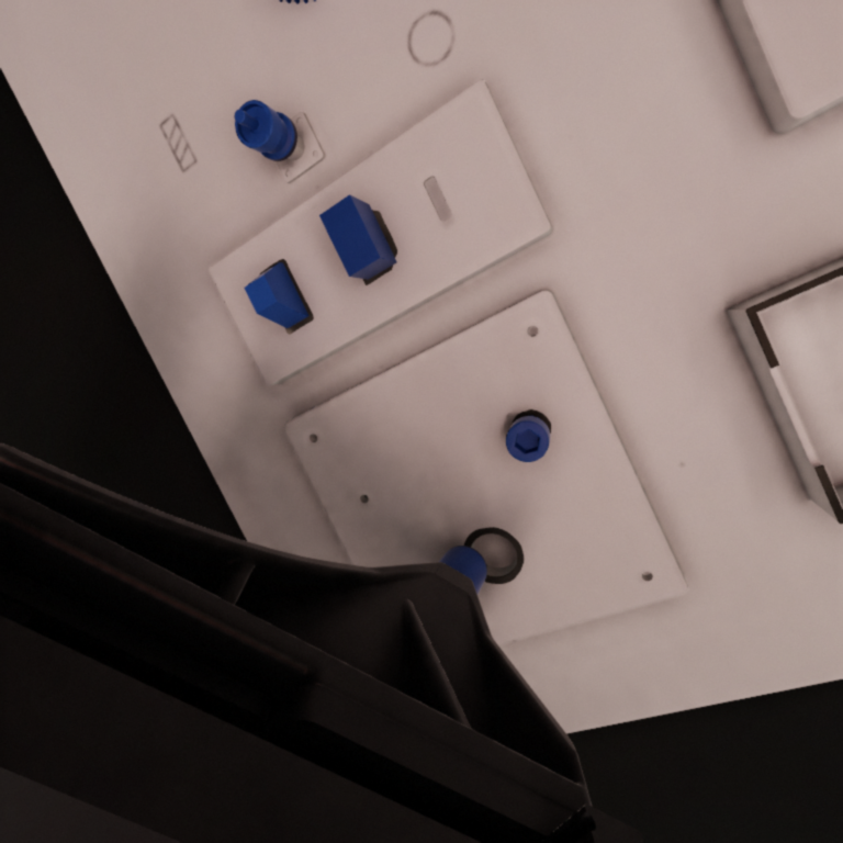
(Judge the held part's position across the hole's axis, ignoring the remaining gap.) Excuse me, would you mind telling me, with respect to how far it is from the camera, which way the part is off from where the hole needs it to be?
Too far from the camera

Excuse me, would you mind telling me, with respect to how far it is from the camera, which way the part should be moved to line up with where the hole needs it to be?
Nearer the camera

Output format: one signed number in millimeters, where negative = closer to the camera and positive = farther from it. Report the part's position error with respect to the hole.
3

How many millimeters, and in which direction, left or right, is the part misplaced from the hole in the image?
8 mm, left

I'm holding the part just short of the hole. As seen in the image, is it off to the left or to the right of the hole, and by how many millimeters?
To the left, 8 mm
